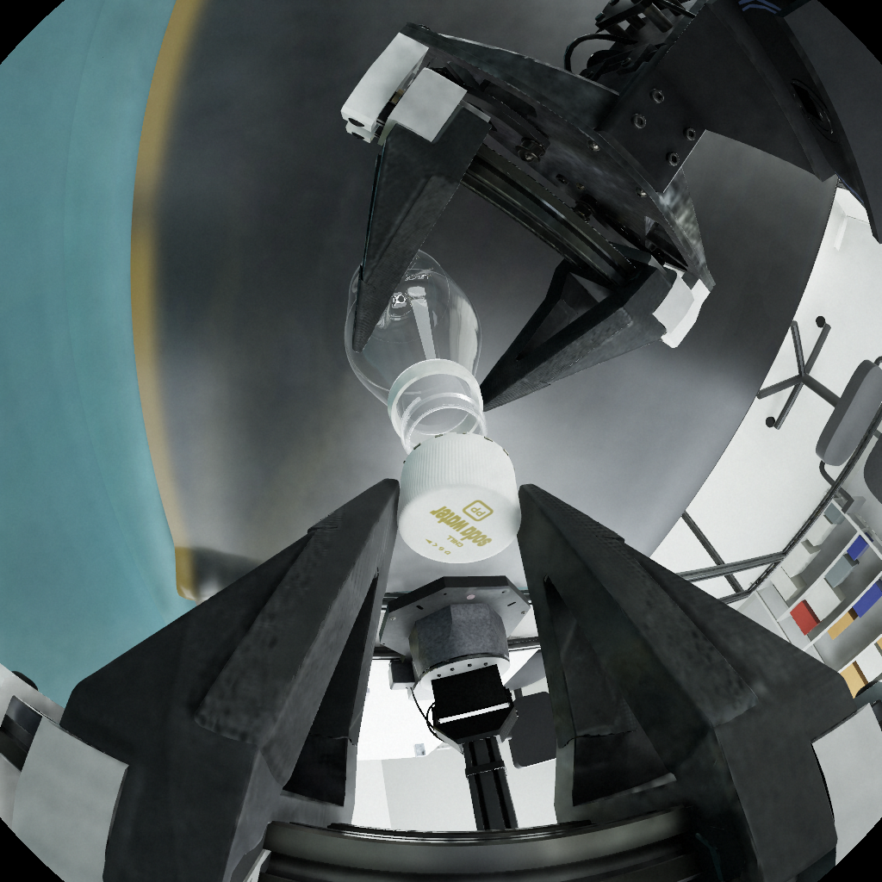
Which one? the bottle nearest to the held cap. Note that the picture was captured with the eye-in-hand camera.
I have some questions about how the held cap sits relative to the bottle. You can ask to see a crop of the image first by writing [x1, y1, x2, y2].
[340, 350, 580, 590]
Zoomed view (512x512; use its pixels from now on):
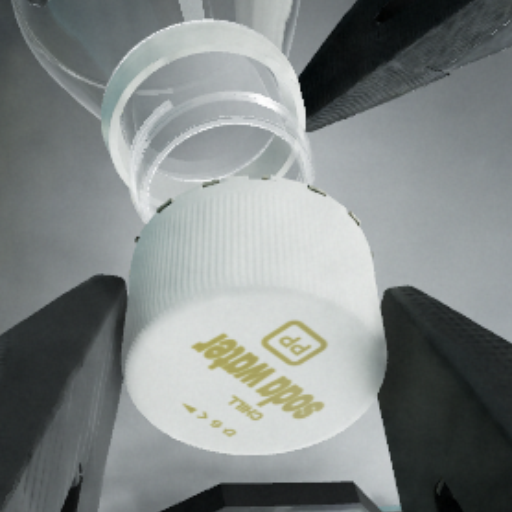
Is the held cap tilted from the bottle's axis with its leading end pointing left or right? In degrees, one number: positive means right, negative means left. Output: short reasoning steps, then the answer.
Leading end at (251, 272)
10 mm back along its center line: (253, 328)
If it were straight, that would be at (269, 326)
The difference has a component of 15.8 px left
At about 8.56 px/mm, that's 15.8 / 8.56 = 1.8 mm
Its tail end leans asin(1.8 / 10) = 10° that way, so its leading end points right
=> +10
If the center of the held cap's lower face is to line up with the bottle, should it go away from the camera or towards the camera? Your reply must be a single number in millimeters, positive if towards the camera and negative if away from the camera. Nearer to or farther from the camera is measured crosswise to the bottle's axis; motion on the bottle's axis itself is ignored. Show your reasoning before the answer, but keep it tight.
Leading end at (251, 272), bottle at (228, 193)
Gap along the axis ≈ 14.1 mm
Pushed straight on, it lands at (230, 206)
Its miss has a component of 13.8 px away from the camera
Scale that way ≈ 5.76 px/mm
Offset = 13.8 / 5.76 = 2.4 mm
=> +2.4
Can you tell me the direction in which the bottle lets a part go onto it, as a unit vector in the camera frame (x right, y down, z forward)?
[-0.17, -0.57, 0.80]
